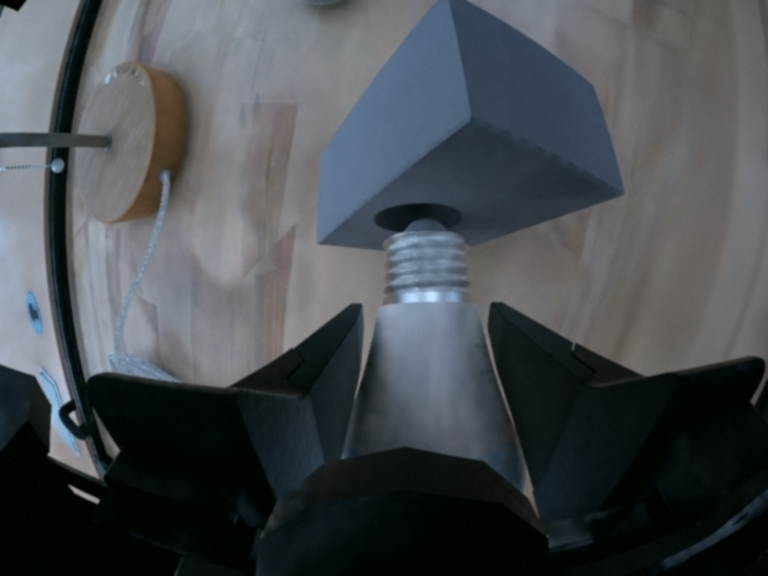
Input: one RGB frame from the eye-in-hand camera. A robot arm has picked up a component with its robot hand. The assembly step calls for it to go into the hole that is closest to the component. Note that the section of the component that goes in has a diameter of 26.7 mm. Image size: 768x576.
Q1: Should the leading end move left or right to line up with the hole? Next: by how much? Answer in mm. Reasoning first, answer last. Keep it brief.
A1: Leading end at [424, 220], hole at [418, 219]
Gap along the axis ≈ 0.2 mm
Pushed straight in, it lands at [424, 220]
Its miss has a component of 6.4 px right
Scale that way ≈ 3.18 px/mm
Offset = 6.4 / 3.18 = 2.0 mm
Answer: 2.0 mm left
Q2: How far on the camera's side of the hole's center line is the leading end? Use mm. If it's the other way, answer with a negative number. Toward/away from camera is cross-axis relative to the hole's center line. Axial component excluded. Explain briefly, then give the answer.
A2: Leading end at [424, 220], hole at [418, 219]
Gap along the axis ≈ 0.2 mm
Pushed straight in, it lands at [424, 220]
Its miss has a component of 0.5 px away from the camera
Scale that way ≈ 1.03 px/mm
Offset = 0.5 / 1.03 = 0.5 mm
Answer: -0.5
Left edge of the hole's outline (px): [373, 221]
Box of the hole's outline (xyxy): [373, 203, 463, 232]
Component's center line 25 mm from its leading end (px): [427, 299]
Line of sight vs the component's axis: 70°
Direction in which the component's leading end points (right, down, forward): [-0.01, -0.99, 0.16]
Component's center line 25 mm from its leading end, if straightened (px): [427, 299]
